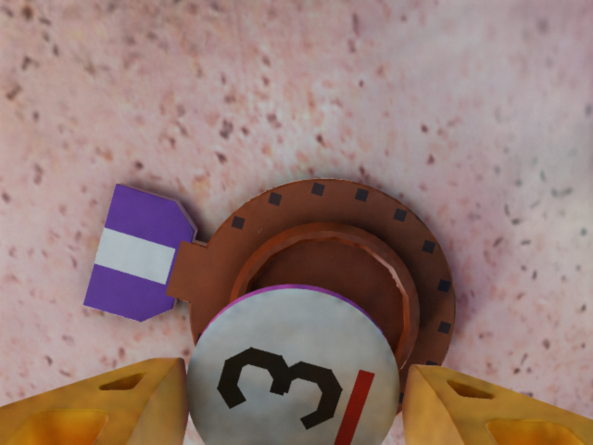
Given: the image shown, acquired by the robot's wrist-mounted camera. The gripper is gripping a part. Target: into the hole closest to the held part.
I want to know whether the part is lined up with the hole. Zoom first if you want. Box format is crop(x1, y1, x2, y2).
crop(100, 75, 470, 445)
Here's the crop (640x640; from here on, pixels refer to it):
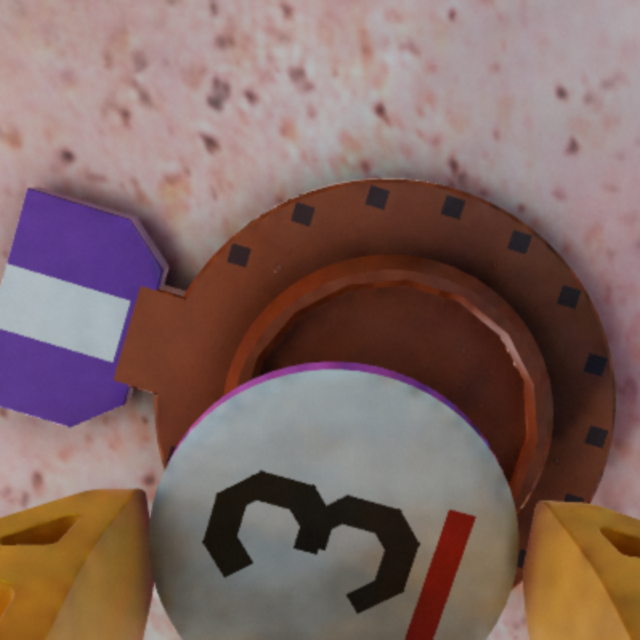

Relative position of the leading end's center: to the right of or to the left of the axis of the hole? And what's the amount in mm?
8.7 mm left

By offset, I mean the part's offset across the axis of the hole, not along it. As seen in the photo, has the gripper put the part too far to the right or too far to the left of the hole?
It has put it too far to the left.

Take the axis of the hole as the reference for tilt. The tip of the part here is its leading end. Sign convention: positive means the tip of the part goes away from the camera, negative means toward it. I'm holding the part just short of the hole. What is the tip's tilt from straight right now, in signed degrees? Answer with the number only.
-3.4

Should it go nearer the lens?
Yes

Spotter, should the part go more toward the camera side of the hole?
Yes
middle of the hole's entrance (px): [389, 426]
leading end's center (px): [333, 532]
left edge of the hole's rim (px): [245, 443]
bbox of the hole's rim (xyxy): [245, 284, 532, 563]
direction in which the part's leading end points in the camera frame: [0.01, -0.18, 0.98]
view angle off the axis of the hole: 18.3°
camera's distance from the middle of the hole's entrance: 13.0 cm
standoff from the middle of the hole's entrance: 30.6 mm
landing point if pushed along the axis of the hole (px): [332, 442]
